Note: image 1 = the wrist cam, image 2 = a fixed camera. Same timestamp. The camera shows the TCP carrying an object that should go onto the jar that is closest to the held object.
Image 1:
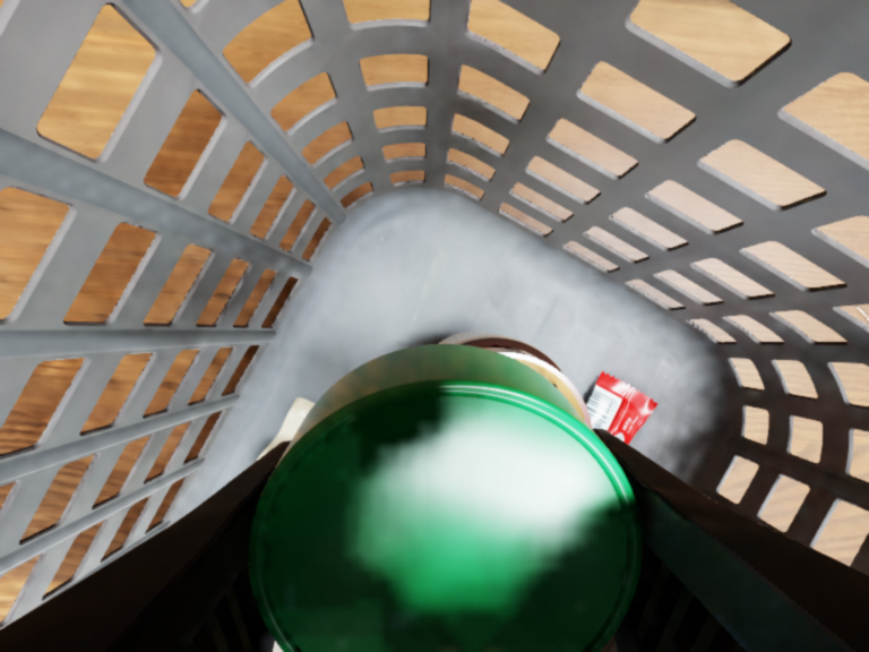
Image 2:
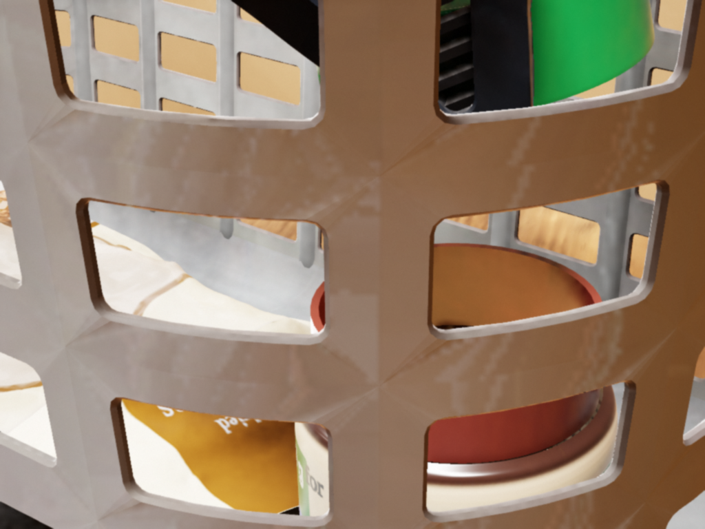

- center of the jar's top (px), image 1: (503, 442)
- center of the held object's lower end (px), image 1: (442, 493)
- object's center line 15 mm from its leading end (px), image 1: (446, 545)
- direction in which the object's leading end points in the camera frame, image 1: [-0.03, -0.21, 0.98]
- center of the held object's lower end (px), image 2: (485, 60)
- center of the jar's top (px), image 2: (456, 305)
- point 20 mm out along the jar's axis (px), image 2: (457, 214)
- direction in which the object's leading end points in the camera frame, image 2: [0.20, 0.89, 0.41]
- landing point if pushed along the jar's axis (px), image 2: (481, 259)
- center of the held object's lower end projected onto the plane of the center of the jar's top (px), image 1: (437, 432)
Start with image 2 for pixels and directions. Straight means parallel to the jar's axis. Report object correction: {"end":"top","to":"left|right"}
{"end":"top","to":"right"}
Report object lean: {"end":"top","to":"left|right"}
{"end":"top","to":"left"}
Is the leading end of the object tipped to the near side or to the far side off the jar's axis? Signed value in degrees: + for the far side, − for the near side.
0
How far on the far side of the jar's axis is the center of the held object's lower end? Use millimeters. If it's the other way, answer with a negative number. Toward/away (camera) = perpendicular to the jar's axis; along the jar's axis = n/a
21.4
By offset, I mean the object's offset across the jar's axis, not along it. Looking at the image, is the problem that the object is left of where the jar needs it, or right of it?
It's right of it.
